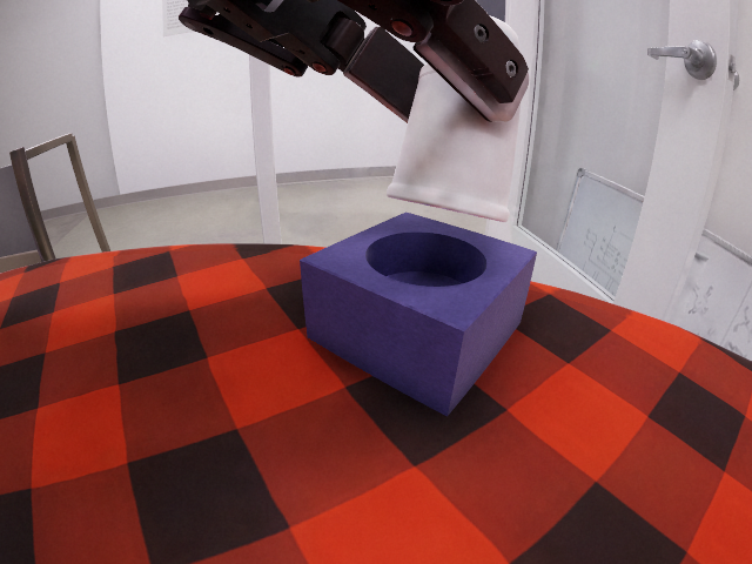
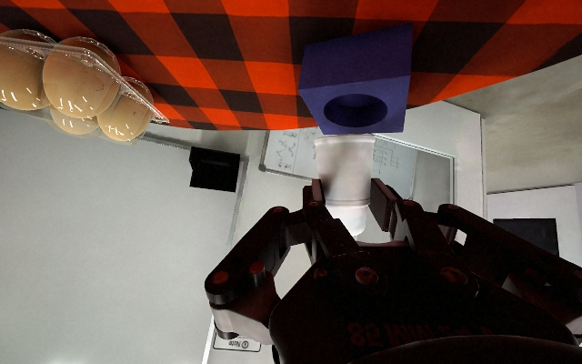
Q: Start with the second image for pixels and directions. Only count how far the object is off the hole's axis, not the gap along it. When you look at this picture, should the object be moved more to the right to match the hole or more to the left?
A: right

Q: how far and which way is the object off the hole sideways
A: 5.5 mm left

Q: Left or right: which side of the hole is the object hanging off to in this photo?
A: left

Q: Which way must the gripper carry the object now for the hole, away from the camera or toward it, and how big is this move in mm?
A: Toward the camera, 2.5 mm.

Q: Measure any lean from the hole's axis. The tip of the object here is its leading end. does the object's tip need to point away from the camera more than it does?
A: yes

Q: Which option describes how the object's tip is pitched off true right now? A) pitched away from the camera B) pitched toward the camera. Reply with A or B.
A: B

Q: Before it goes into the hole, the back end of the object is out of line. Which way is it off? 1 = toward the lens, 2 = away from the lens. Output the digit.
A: 2

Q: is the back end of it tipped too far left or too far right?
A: right

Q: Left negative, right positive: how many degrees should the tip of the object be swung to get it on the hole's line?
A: 6.7°
